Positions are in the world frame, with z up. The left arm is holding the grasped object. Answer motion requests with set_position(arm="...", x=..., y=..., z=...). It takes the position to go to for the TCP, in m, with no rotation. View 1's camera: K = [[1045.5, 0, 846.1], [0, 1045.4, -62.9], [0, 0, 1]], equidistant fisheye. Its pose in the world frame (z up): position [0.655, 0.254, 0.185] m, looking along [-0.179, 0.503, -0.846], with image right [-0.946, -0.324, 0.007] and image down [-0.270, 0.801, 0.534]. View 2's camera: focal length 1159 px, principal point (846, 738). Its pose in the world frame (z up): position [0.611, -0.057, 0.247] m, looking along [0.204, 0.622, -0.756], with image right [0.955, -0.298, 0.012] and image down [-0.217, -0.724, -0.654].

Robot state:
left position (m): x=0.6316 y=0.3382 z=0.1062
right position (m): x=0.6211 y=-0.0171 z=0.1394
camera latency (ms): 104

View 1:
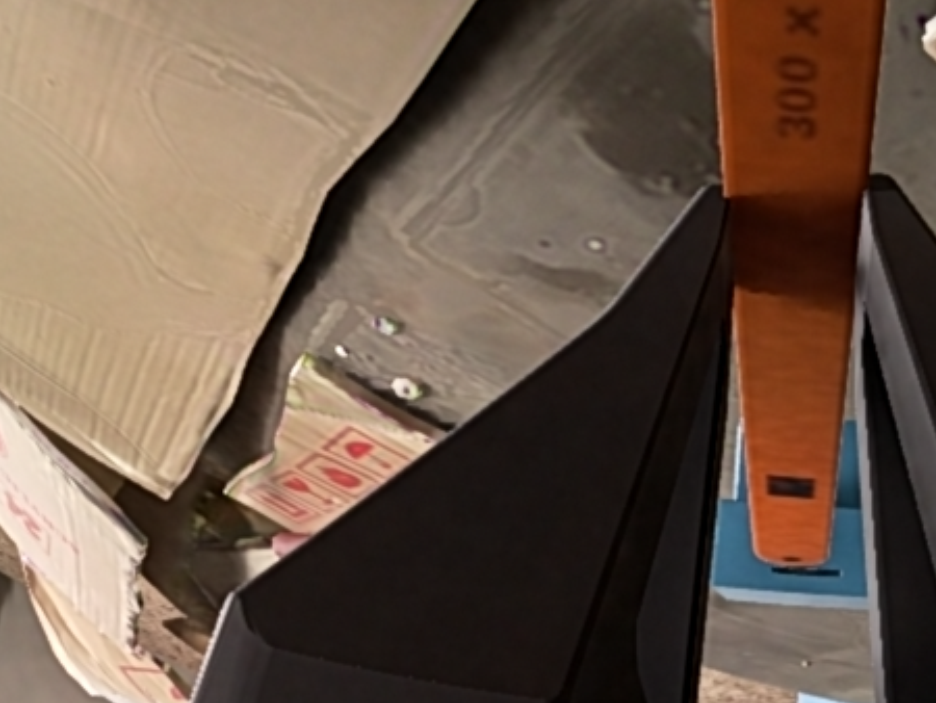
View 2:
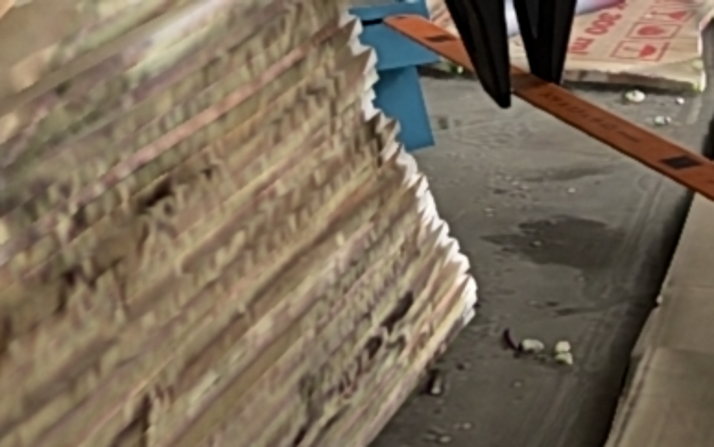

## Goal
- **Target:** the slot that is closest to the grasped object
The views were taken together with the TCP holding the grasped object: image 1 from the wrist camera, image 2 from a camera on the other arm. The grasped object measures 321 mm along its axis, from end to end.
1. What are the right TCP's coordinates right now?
x=0.6211 y=-0.0171 z=0.1394

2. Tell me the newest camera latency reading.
104 ms

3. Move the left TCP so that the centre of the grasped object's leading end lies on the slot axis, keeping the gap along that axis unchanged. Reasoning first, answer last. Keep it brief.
Now at x=0.6316 y=0.3382 z=0.1062
Move by x=-0.0023 y=-0.0009 z=-0.0004
x: 0.6316 - 0.0023 = 0.6293
y: 0.3382 - 0.0009 = 0.3373
z: 0.1062 - 0.0004 = 0.1058
Answer: set_position(arm="left", x=0.6293, y=0.3373, z=0.1058)
